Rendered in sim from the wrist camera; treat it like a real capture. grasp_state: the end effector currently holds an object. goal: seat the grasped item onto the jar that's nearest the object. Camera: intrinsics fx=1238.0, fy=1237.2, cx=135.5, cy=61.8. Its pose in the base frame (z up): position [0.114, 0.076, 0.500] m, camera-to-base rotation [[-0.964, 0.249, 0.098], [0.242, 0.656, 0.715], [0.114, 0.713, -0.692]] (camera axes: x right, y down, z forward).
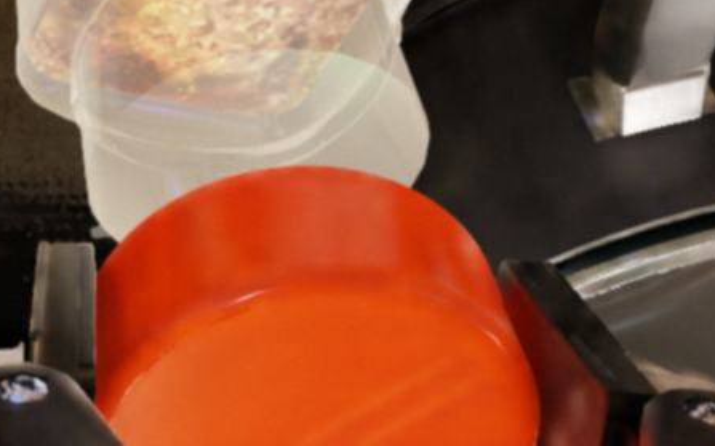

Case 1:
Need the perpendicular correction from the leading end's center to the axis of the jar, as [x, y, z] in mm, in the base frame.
[-1.6, -5.2, 0.0]
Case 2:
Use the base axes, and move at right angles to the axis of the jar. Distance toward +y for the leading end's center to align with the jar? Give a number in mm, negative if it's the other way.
-5.2
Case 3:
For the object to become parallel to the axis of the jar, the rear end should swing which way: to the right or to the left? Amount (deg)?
1° right
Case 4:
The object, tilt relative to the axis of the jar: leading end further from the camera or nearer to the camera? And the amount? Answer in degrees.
19° further
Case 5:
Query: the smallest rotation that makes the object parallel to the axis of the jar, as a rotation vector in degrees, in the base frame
[-19, 0, 0]
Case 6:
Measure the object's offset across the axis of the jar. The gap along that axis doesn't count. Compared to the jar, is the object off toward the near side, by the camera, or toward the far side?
Toward the far side, 5.2 mm.
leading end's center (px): [287, 340]
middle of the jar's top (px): [258, 171]
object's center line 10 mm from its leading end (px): [298, 392]
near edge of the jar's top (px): [232, 55]
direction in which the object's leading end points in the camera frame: [-0.03, -0.46, 0.89]
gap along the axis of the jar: 25.3 mm
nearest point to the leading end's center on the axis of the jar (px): [293, 318]
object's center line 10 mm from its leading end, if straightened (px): [303, 407]
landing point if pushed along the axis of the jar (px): [254, 194]
